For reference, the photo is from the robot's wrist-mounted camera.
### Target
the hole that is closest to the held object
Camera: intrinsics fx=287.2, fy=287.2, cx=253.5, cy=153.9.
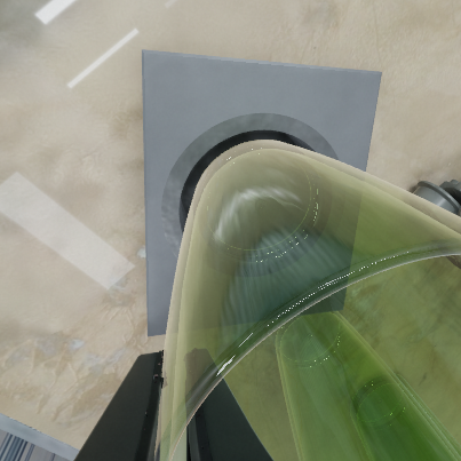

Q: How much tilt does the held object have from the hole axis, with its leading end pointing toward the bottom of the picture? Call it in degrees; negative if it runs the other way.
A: -5
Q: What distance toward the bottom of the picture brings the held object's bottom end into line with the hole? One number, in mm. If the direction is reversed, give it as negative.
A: +5.1
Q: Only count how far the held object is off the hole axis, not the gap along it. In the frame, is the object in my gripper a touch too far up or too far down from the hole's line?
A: up
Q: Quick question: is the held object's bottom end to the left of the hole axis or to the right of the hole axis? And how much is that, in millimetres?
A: left, 1.7 mm
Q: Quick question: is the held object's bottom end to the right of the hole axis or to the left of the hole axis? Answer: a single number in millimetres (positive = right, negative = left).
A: -1.7
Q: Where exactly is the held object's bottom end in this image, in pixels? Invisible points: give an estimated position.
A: (258, 201)
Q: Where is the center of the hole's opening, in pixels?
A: (260, 208)
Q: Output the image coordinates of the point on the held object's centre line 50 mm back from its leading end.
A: (300, 275)
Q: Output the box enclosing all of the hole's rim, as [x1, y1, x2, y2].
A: [178, 130, 331, 276]
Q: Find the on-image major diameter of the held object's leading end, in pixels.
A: 131 px
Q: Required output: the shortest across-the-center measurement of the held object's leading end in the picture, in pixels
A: 112 px
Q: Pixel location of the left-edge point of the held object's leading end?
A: (192, 208)
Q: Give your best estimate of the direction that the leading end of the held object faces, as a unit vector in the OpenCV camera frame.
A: [-0.25, -0.31, 0.92]
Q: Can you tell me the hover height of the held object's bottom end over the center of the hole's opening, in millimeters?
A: 3.5 mm
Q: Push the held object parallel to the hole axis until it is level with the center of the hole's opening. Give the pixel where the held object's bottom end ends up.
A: (256, 198)
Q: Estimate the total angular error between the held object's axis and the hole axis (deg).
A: 5°
